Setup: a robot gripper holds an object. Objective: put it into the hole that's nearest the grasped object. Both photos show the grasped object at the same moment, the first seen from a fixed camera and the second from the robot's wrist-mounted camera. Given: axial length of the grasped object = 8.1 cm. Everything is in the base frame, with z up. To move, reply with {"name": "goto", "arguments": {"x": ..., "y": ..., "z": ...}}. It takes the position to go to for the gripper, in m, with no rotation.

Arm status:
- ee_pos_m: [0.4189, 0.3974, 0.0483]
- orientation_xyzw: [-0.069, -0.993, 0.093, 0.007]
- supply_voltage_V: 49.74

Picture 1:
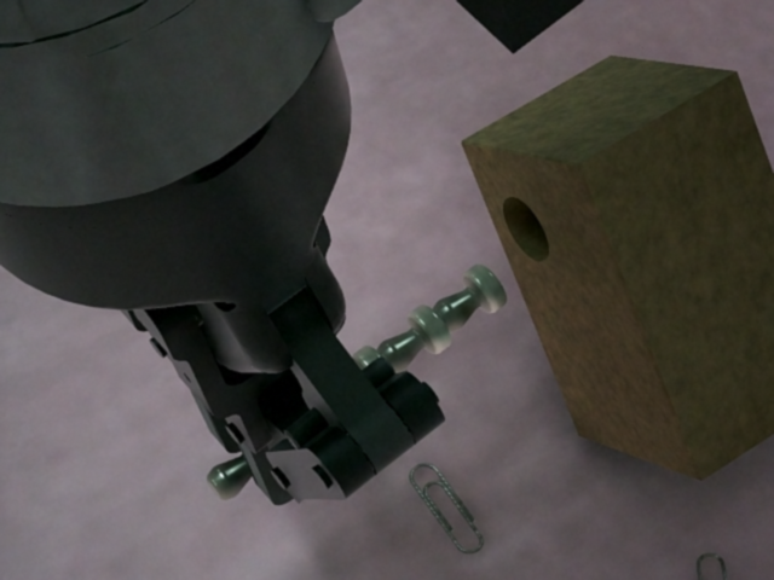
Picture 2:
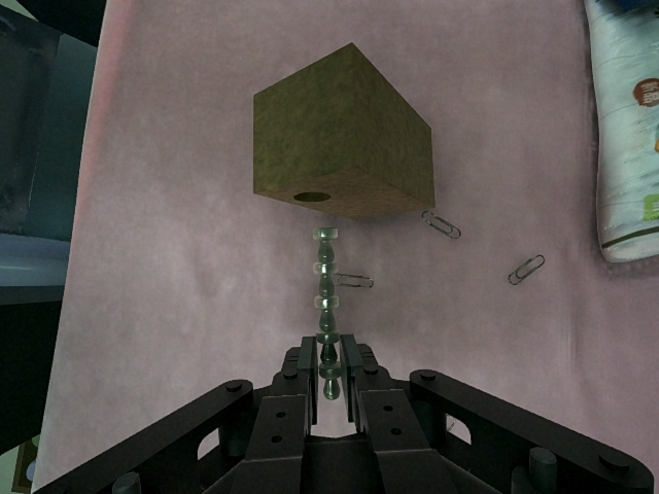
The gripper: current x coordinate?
0.4189 m
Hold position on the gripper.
{"name": "goto", "arguments": {"x": 0.4189, "y": 0.3974, "z": 0.0483}}
